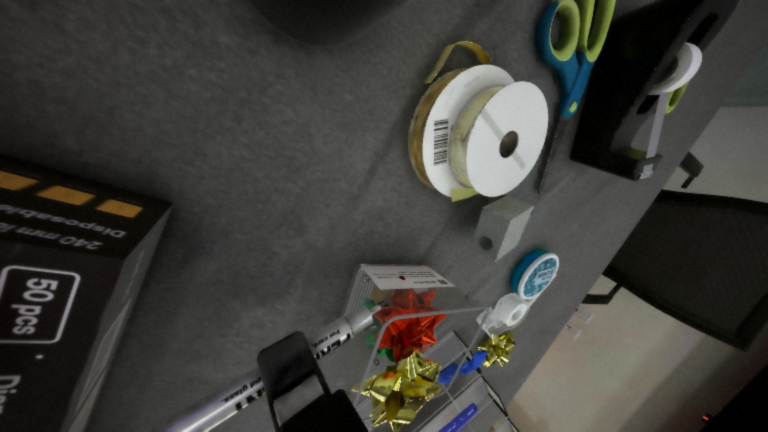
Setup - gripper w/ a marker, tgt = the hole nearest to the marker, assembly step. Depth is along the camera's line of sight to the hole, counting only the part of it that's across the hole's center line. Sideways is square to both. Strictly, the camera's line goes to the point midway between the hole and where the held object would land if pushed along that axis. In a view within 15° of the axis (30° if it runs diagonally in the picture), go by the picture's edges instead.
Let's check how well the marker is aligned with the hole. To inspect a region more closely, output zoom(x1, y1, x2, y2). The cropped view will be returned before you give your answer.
zoom(230, 120, 510, 400)
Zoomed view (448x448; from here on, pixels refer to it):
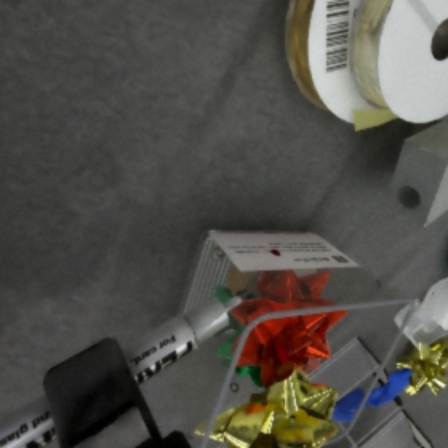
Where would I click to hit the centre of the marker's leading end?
[240, 298]
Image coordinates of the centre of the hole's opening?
[408, 197]
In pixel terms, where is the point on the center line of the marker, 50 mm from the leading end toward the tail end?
[109, 378]
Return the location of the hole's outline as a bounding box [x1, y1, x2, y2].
[397, 185, 420, 208]
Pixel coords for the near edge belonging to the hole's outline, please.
[417, 191]
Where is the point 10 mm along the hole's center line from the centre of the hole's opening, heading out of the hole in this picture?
[398, 203]
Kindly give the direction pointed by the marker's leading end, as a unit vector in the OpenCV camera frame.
[0.82, -0.32, 0.48]
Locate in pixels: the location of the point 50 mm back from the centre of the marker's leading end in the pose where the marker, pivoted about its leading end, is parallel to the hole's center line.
[111, 380]
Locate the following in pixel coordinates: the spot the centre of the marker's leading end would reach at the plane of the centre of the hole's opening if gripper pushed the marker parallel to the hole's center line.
[411, 189]
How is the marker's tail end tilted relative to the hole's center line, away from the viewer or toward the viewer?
away
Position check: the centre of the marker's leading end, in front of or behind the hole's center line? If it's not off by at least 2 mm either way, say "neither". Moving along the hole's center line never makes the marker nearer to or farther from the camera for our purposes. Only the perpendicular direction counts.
in front
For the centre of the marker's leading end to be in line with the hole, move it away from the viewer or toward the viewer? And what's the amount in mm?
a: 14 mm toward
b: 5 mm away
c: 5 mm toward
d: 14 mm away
b
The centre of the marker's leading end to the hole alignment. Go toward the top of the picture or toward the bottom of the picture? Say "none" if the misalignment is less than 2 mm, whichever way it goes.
down
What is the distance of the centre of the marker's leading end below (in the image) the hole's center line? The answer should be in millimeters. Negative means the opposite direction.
-3
